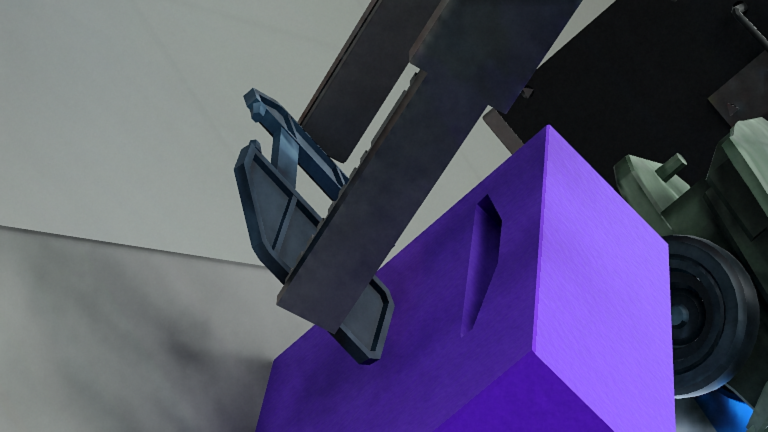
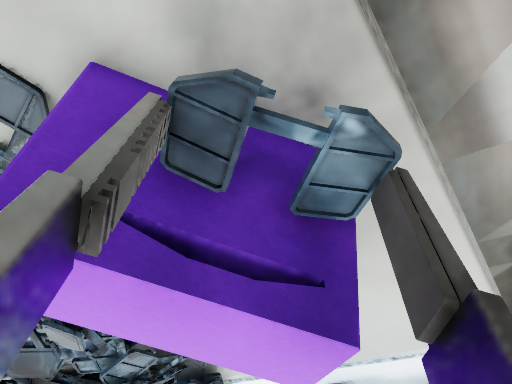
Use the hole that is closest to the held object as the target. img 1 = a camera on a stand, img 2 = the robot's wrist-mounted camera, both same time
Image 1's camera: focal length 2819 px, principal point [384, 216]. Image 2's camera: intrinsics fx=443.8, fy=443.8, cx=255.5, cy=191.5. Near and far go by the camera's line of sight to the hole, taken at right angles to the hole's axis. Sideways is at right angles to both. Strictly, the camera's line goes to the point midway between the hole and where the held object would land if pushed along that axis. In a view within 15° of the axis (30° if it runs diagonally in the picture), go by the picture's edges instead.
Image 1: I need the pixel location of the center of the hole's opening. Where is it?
[484, 254]
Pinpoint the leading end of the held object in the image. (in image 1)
[383, 283]
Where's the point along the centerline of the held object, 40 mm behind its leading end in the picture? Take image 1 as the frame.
[252, 143]
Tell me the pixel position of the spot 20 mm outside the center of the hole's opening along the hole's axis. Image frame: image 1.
[413, 184]
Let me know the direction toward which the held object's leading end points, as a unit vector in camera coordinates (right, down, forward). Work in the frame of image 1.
[0.64, 0.69, 0.34]
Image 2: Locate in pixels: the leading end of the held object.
[257, 196]
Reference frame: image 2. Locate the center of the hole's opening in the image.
[224, 257]
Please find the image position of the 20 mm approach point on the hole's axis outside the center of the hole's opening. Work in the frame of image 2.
[246, 216]
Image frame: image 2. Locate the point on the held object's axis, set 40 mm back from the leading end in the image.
[298, 101]
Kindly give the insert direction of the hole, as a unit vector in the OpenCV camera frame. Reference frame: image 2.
[-0.35, 0.63, 0.69]
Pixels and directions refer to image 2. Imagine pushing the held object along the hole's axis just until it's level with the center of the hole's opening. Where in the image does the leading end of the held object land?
[249, 210]
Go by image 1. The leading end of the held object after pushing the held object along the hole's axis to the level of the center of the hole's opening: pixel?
[409, 308]
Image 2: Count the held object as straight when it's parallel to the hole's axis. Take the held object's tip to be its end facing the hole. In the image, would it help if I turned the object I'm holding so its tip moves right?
No
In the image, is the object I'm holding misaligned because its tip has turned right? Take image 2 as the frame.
Yes
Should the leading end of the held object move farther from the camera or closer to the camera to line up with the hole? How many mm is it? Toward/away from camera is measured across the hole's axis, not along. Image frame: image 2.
Closer, 21.4 mm
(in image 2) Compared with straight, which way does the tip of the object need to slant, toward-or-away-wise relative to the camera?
Toward the camera
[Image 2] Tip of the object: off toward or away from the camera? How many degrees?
Away, 5.9°
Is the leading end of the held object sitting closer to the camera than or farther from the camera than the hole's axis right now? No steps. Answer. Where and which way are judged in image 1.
Farther
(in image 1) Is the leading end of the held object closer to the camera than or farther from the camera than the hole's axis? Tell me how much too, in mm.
Farther, 11.6 mm
